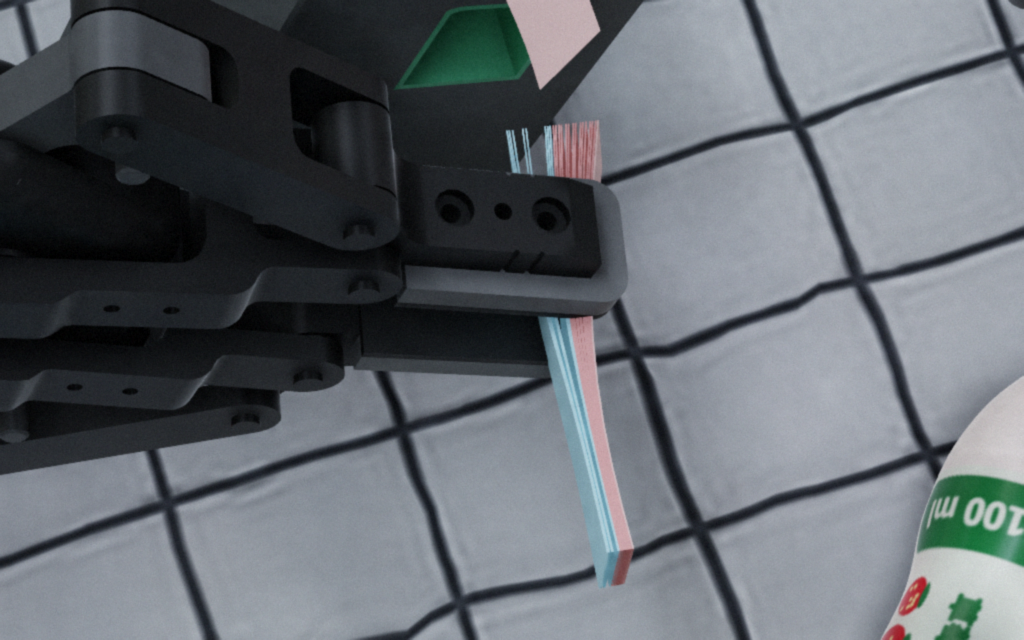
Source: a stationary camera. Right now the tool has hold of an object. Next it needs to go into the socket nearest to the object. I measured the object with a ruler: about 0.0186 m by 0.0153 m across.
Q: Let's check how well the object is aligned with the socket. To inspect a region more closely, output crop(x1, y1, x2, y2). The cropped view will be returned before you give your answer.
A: crop(300, 0, 880, 580)
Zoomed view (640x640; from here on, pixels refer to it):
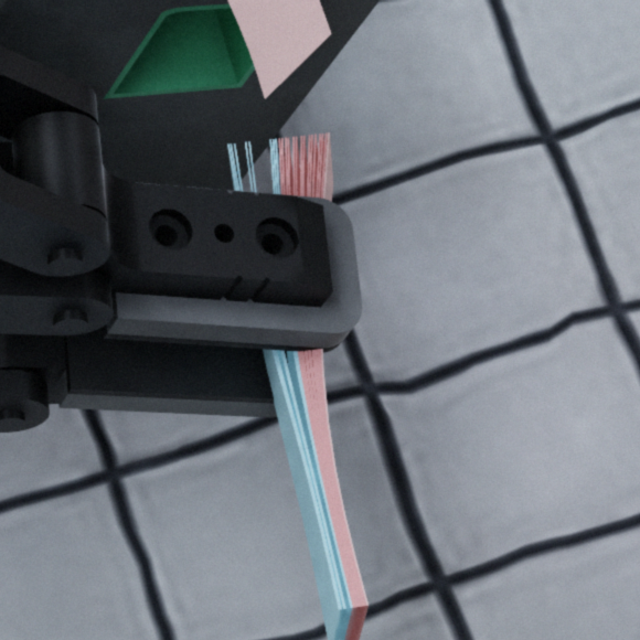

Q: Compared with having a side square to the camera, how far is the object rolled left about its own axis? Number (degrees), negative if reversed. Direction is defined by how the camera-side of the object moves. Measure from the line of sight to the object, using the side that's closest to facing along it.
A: -1

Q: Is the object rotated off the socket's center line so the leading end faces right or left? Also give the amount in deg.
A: Right, 9°

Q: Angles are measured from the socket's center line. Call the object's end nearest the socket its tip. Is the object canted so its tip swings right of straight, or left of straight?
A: Right

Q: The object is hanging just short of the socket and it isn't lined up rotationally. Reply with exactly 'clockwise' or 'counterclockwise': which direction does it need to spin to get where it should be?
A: clockwise

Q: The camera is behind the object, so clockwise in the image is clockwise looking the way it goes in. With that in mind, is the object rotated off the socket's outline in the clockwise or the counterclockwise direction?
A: It's rotated off in the counterclockwise direction.

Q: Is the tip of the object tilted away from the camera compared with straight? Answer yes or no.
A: yes

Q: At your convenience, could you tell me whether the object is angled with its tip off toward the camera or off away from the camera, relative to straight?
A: Away

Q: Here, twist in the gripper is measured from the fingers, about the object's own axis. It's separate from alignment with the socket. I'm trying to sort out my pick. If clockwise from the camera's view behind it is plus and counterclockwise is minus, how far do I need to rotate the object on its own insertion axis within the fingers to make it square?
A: 22°

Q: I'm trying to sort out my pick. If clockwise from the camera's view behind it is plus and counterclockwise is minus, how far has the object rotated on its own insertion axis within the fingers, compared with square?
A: -22°

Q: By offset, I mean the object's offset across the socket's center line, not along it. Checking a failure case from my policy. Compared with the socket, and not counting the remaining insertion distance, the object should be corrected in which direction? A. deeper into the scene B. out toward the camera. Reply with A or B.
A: B

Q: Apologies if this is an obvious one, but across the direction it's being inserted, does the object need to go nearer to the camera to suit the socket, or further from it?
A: nearer

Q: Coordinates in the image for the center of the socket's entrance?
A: (203, 50)

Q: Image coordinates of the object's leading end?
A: (281, 162)

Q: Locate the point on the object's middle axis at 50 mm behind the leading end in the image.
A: (322, 466)

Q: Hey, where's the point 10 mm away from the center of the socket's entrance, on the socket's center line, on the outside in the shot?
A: (221, 106)

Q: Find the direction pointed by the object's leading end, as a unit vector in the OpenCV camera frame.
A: [-0.11, -0.91, 0.41]

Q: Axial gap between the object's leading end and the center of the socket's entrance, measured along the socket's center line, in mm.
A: 20.0 mm

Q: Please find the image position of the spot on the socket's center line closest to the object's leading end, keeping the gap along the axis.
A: (239, 164)

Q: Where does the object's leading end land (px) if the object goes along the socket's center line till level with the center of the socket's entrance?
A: (245, 48)

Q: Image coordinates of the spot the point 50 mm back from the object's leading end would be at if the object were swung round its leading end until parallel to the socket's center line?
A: (374, 459)
